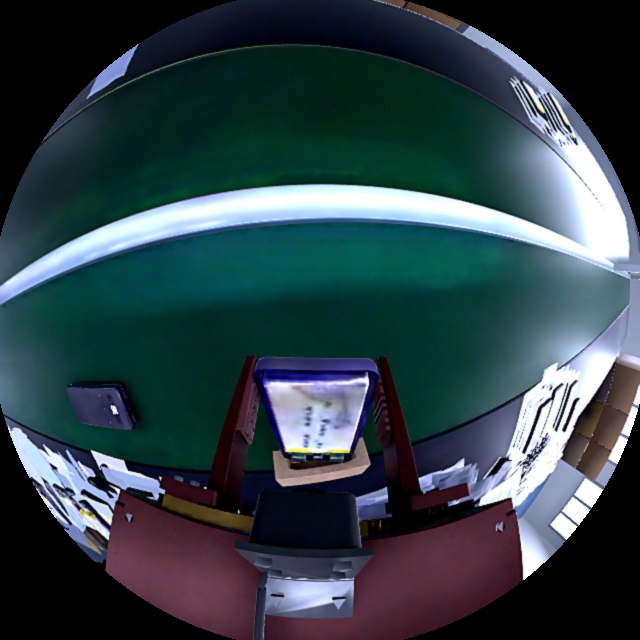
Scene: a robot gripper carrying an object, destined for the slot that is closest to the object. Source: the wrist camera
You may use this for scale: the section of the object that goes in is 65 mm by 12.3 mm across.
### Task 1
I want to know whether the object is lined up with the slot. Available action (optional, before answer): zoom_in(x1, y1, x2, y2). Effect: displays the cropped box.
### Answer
zoom_in(190, 330, 370, 510)
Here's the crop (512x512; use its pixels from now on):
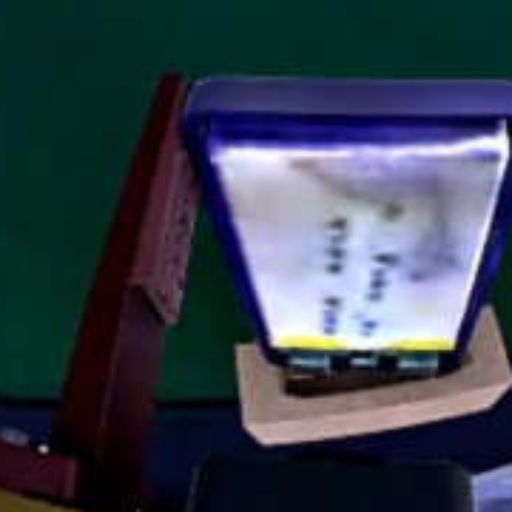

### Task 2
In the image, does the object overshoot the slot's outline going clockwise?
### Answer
Yes.

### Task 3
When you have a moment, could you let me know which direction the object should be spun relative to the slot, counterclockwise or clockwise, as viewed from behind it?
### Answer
Counterclockwise

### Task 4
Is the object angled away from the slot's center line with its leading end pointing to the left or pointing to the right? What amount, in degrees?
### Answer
0.6° right

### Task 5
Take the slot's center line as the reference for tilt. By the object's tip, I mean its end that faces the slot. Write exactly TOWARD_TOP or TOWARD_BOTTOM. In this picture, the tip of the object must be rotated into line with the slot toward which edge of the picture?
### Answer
TOWARD_TOP

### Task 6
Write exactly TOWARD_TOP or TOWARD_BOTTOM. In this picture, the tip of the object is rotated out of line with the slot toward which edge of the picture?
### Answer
TOWARD_BOTTOM

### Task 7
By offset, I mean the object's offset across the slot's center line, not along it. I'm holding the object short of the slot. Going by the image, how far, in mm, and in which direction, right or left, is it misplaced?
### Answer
4 mm, left

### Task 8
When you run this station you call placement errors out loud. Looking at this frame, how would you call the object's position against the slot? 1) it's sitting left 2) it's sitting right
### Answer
1
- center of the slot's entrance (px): (375,368)
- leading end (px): (363,362)
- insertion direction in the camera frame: [-0.01, 0.76, 0.65]
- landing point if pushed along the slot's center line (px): (363,362)
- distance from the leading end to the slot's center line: 5 mm
